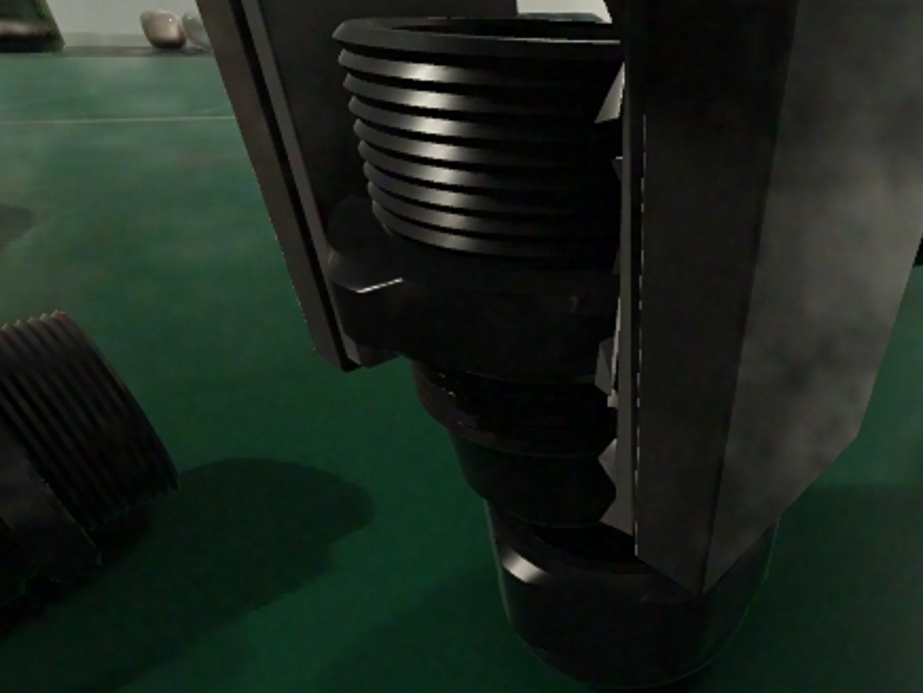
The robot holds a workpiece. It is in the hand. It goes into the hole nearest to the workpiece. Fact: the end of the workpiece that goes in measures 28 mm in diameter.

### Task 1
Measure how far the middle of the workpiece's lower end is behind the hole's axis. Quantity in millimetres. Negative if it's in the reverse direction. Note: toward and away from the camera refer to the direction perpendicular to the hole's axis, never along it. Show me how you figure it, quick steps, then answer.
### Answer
Bottom at [576, 471], hole at [630, 469]
Gap along the axis ≈ 3.7 mm
Pushed straight in, it lands at [577, 493]
Its miss has a component of 23.6 px toward the viewer
Scale that way ≈ 4.91 px/mm
Offset = 23.6 / 4.91 = 4.8 mm
Answer: -4.8

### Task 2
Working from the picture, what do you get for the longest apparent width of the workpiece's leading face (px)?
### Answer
183 px

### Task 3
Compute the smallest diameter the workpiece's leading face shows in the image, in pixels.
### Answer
114 px

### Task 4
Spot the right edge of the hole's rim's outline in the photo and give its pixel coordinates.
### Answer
[750, 467]

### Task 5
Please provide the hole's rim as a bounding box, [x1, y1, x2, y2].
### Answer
[507, 402, 751, 561]

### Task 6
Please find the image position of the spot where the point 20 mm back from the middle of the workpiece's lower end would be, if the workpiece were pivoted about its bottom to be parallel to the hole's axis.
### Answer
[568, 324]

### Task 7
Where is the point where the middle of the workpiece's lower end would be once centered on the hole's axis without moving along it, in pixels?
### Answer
[630, 447]

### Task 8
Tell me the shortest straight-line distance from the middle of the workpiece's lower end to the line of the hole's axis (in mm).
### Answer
8.5 mm
